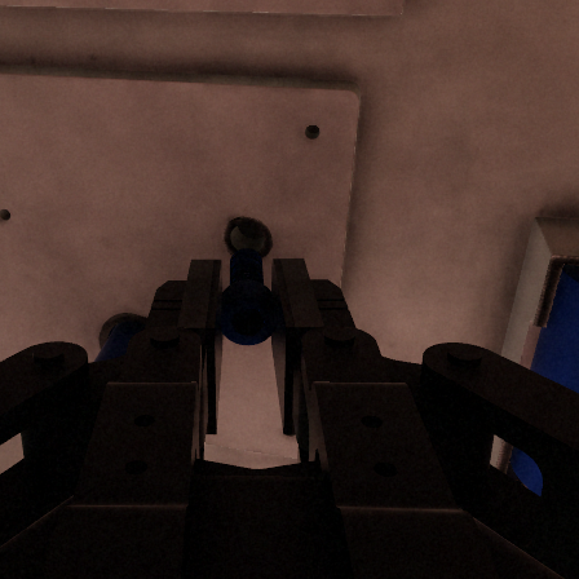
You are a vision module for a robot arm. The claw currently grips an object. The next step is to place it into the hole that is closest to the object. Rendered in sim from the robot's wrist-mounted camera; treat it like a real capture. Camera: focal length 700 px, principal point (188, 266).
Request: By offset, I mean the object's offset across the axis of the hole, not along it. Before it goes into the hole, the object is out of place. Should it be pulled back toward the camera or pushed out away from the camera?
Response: Pulled back
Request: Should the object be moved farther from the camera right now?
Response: No
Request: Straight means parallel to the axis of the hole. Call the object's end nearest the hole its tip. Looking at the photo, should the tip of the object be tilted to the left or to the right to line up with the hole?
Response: To the right.
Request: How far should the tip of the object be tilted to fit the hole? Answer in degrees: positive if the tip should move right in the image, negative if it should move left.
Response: +10°
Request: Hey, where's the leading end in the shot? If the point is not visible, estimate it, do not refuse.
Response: (246, 261)
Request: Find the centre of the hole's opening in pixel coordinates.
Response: (247, 239)
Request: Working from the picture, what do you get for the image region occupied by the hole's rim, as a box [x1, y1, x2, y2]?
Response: [230, 223, 264, 255]
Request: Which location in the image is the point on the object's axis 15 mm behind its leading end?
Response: (246, 291)
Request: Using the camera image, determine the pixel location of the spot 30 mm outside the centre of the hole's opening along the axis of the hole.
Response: (223, 298)
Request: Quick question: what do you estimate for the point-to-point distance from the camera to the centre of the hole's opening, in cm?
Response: 17.9 cm
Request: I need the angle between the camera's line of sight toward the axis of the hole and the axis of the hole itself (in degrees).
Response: 27
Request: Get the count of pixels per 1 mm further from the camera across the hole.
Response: 3.5
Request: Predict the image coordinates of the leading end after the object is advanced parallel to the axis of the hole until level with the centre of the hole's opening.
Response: (248, 254)
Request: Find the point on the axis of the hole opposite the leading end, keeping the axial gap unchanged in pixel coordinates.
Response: (244, 246)
